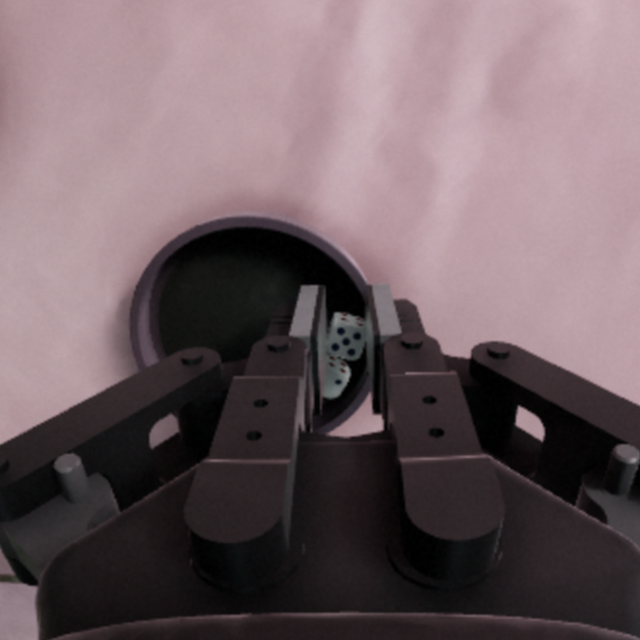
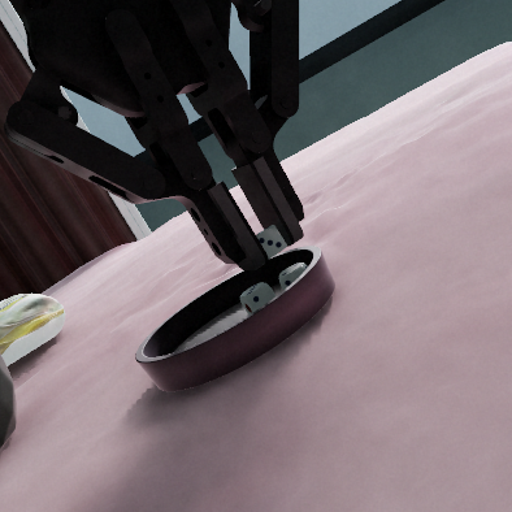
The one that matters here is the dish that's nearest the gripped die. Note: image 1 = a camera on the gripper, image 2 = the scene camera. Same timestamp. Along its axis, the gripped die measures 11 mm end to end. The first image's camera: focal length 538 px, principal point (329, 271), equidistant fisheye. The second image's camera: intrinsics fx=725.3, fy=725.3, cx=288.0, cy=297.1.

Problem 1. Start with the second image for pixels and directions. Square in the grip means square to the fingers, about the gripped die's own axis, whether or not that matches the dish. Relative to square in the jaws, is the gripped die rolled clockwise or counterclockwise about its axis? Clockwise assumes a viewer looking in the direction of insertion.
Clockwise
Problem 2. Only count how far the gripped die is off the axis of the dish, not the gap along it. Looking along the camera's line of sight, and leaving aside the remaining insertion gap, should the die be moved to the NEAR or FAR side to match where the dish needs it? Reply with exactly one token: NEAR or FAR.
NEAR
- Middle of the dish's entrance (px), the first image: (252, 344)
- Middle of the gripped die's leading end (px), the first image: (346, 330)
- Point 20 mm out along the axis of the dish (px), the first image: (241, 375)
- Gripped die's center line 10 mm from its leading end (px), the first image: (346, 340)
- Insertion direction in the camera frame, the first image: [0.02, -0.31, 0.95]
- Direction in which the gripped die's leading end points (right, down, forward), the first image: [0.03, -0.19, 0.98]
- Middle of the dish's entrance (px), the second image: (227, 300)
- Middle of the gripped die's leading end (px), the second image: (276, 253)
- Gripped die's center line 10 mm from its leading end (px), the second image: (263, 232)
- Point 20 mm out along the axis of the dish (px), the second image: (201, 257)
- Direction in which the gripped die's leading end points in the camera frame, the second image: [0.54, 0.83, 0.13]
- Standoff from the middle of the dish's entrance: 3.6 mm
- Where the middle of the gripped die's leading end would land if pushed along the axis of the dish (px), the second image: (281, 260)
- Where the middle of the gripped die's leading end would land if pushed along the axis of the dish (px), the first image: (346, 325)
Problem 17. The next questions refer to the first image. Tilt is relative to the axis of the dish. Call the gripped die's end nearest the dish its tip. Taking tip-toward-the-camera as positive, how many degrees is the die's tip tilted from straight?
-7 degrees
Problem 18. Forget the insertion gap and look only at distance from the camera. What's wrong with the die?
Too close to the camera.
